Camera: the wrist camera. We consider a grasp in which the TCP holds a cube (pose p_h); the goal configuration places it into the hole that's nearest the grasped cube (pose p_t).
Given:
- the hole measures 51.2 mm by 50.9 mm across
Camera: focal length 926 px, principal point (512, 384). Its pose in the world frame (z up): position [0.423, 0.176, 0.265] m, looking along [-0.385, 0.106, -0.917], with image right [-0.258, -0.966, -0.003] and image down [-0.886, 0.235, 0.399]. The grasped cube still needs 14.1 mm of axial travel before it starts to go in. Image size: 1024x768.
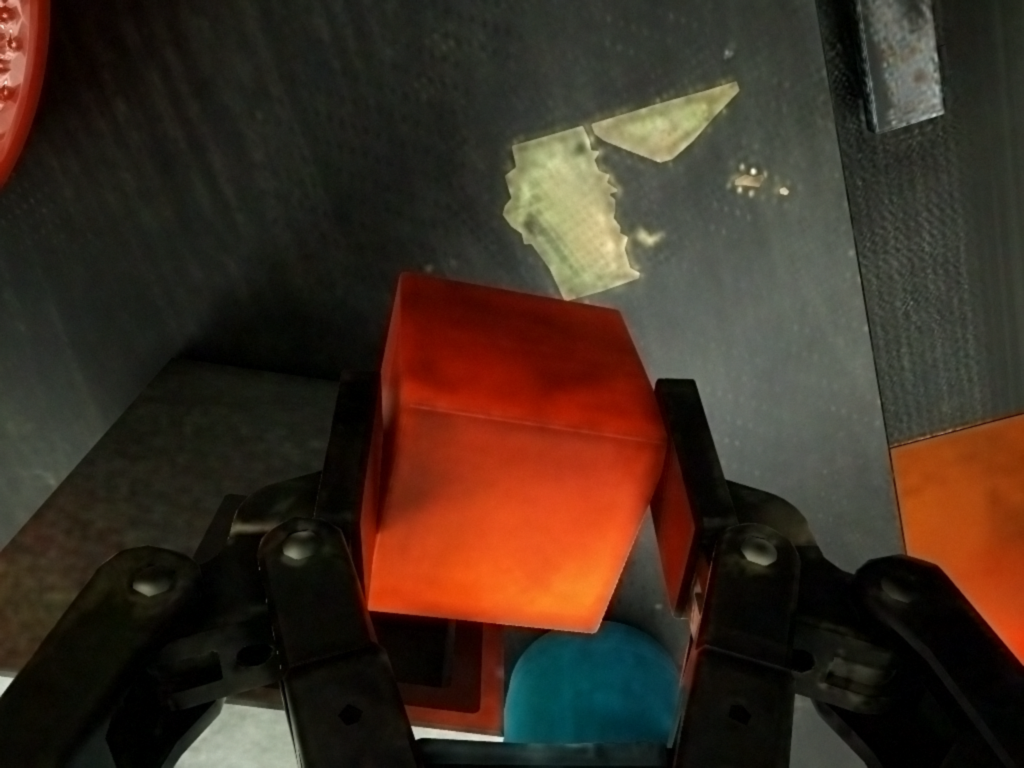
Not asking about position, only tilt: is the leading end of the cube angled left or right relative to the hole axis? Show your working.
Leading end at (471, 540)
30 mm back along its center line: (506, 425)
If it were straight, that would be at (493, 412)
The difference has a component of 12.9 px right
At about 5.13 px/mm, that's 12.9 / 5.13 = 2.5 mm
Its back end leans asin(2.5 / 30) = 5° that way, so its leading end points left
=> left

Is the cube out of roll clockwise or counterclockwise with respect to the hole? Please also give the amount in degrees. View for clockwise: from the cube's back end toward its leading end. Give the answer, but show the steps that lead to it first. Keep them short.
Across its leading end, its midline runs from (360, 527) to (577, 552)
Matched to the hole, that would run from (361, 517) to (579, 562)
So it's rolled about 7° counterclockwise
=> 7° counterclockwise

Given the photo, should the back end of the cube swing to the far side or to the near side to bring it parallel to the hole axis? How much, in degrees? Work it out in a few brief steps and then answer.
If it were straight, the cube would be seen about 57° from end-on
It's seen about 50° from end-on
Its back end leans 57 - 50 = 7° to the near side, so its leading end points to the far side
=> 7° to the far side

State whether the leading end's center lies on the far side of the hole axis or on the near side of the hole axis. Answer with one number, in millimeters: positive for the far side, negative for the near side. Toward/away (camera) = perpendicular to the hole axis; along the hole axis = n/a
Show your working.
Leading end at (471, 540), hole at (336, 588)
Gap along the axis ≈ 14.1 mm
Pushed straight in, it lands at (462, 595)
Its miss has a component of 8.4 px to the far side
Scale that way ≈ 2.9 px/mm
Offset = 8.4 / 2.9 = 2.9 mm
=> +2.9

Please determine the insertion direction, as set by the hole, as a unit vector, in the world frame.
[-0.91, 0.41, 0.00]

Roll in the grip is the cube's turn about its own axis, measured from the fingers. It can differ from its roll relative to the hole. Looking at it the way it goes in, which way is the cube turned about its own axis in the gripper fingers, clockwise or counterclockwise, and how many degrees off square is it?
4° counterclockwise

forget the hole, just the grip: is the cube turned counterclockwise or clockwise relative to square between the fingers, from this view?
counterclockwise

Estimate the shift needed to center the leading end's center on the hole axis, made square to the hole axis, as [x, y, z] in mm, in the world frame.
[10.9, 24.1, 3.7]

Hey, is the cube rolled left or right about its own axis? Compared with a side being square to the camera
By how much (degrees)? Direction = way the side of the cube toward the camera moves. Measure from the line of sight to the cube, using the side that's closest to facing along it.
15° right

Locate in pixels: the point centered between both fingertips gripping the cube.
(516, 406)

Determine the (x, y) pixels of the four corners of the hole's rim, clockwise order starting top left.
(244, 508), (462, 538), (450, 688), (172, 654)

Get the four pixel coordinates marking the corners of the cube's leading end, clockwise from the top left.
(363, 457), (561, 484), (597, 636), (355, 613)

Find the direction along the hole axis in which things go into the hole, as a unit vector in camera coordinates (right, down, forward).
[-0.16, 0.90, 0.39]

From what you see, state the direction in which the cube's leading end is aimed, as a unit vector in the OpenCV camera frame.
[-0.25, 0.83, 0.51]

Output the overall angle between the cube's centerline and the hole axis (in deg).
9
